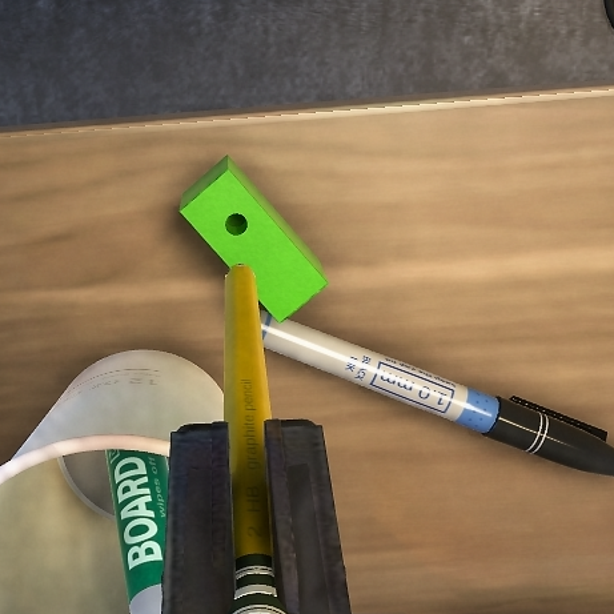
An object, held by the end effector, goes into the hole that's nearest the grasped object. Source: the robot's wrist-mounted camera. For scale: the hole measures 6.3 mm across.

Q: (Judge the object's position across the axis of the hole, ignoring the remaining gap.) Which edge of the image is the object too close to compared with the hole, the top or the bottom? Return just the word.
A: bottom
